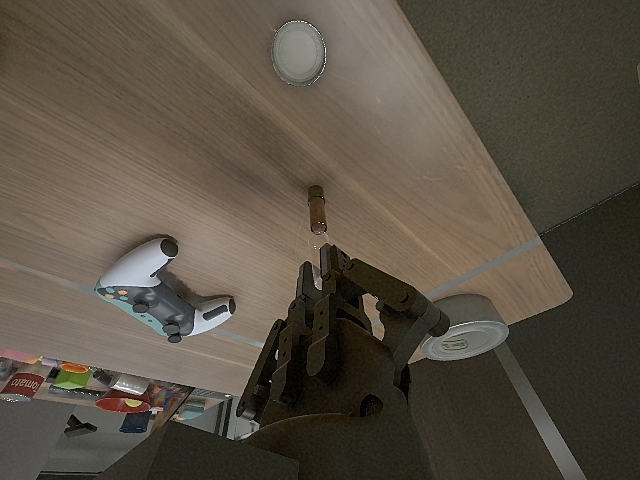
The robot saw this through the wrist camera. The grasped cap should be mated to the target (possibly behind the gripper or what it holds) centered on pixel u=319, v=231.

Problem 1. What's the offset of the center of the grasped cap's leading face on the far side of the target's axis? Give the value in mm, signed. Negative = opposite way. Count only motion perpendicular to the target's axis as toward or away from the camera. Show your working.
Leading end at [318, 239], target at [319, 231]
Gap along the axis ≈ 3.8 mm
Pushed straight on, it lands at [317, 236]
Its miss has a component of 4.9 px farther from the camera
Scale that way ≈ 0.84 px/mm
Offset = 4.9 / 0.84 = 5.8 mm
So: 5.8
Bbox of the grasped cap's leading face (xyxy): [307, 230, 328, 246]
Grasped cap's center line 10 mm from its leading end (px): [319, 246]
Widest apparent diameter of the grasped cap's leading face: 20 px
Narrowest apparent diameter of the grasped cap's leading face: 16 px
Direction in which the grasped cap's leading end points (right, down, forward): [-0.12, -0.61, 0.78]
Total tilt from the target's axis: 6°
